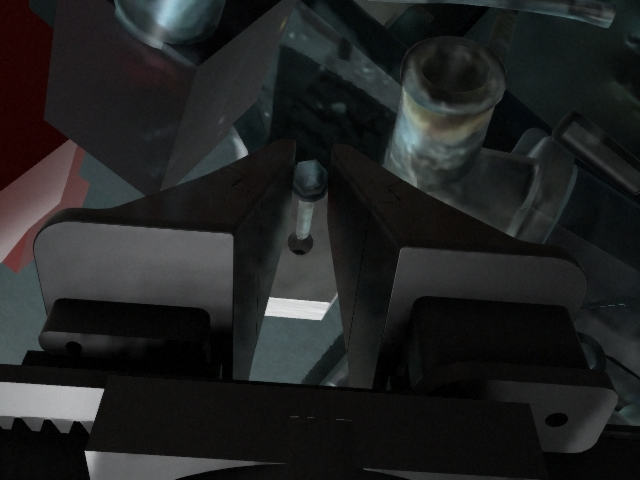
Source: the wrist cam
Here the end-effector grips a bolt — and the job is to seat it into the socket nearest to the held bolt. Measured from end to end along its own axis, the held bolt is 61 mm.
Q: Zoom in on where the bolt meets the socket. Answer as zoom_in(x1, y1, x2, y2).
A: zoom_in(260, 190, 360, 290)
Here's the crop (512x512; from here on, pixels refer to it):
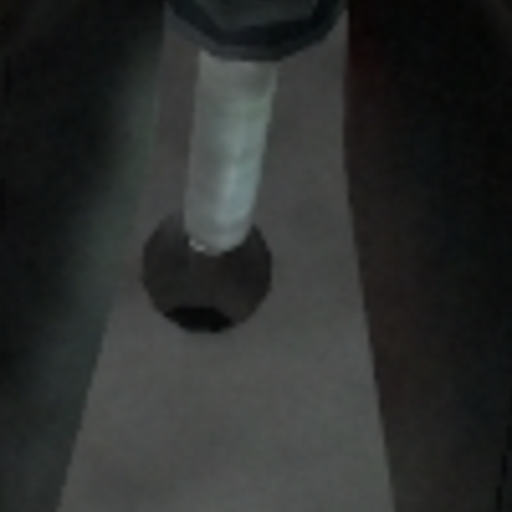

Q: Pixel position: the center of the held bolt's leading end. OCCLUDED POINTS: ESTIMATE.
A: (217, 221)

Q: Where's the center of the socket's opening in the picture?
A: (206, 268)

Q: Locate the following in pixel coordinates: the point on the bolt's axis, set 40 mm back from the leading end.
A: (241, 42)

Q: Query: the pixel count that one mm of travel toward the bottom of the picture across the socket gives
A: 15.0

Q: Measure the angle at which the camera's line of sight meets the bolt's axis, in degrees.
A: 13.8°

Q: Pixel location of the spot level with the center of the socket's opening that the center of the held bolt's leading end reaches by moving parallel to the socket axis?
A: (214, 244)

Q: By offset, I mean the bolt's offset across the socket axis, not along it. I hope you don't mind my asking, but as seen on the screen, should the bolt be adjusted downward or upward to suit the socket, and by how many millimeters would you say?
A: Downward, 2 mm

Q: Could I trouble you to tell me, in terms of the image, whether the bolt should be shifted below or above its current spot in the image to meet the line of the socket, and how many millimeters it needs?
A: Below, 2 mm

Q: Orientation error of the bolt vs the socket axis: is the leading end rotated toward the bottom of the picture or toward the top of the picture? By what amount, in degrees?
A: Down, 0.4°

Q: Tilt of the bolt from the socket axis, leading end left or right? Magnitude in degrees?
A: Right, 0.1°

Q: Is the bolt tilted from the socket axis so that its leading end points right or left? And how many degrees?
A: Right, 0.1°

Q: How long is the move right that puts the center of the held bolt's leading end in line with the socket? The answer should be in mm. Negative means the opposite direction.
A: 0
